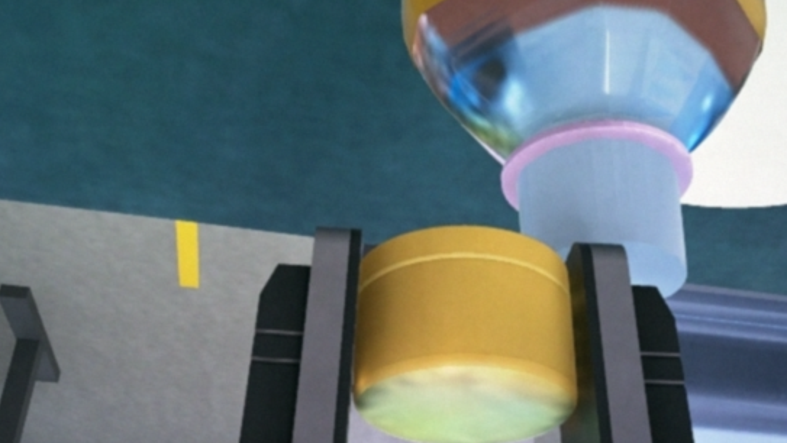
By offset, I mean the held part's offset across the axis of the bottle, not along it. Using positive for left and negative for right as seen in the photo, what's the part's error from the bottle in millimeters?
+23 mm
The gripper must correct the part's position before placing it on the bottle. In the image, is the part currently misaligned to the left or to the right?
To the left
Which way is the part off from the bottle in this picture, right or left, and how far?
Left, 23 mm
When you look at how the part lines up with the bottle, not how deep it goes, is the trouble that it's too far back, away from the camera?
No
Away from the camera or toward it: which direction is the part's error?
Toward the camera.
